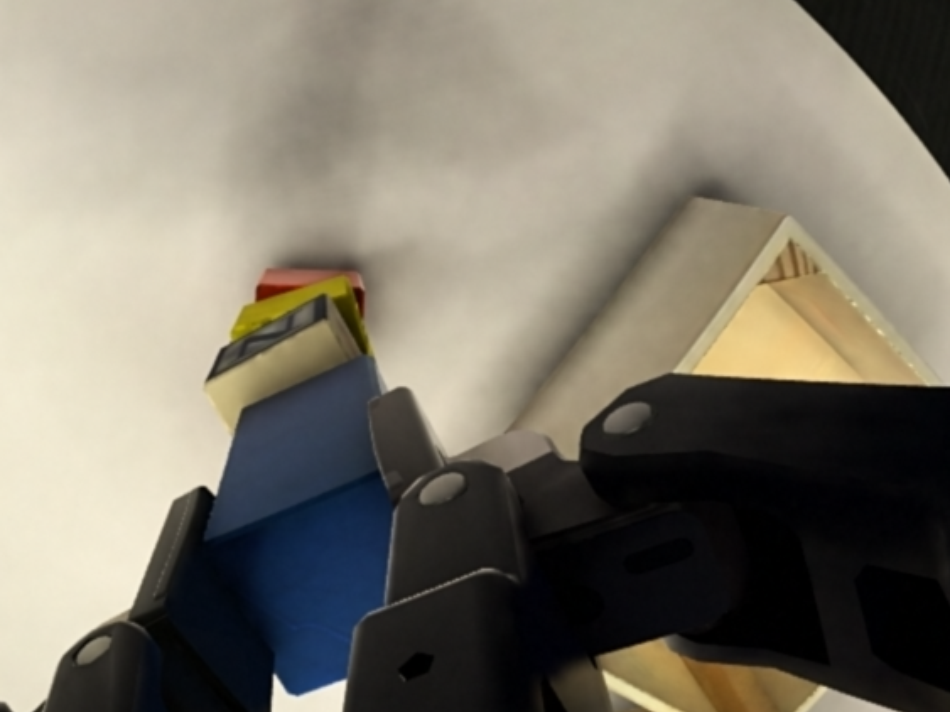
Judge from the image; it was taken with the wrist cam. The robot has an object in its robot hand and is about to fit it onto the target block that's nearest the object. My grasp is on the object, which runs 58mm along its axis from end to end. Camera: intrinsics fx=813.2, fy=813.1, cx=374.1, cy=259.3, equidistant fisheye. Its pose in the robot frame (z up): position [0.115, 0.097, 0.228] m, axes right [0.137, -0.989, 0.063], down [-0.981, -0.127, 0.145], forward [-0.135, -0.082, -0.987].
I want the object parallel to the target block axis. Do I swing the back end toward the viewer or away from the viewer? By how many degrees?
0°

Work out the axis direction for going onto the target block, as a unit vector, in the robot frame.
[0.00, 0.00, -1.00]

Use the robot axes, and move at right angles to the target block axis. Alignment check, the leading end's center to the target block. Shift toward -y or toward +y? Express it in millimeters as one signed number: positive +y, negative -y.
7.6

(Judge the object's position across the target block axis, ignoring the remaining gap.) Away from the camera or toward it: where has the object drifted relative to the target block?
Away from it

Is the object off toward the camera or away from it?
away

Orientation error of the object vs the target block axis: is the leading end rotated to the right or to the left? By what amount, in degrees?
0°

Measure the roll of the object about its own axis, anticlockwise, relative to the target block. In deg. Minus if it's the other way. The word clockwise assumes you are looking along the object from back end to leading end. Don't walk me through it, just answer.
-4

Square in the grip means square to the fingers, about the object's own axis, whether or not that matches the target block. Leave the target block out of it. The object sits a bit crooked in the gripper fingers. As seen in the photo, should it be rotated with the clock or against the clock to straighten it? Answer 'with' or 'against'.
against

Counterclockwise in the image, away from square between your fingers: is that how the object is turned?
No

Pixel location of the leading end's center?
[333, 442]

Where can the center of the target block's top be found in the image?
[298, 413]

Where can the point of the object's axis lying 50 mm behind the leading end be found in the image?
[338, 565]

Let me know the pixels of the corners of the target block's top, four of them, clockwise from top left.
[198, 384], [327, 316], [397, 441], [272, 503]

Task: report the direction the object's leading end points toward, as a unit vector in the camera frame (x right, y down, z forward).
[-0.06, -0.14, 0.99]

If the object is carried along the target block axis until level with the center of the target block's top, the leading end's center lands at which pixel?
[333, 440]

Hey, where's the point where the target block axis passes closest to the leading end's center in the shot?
[298, 416]
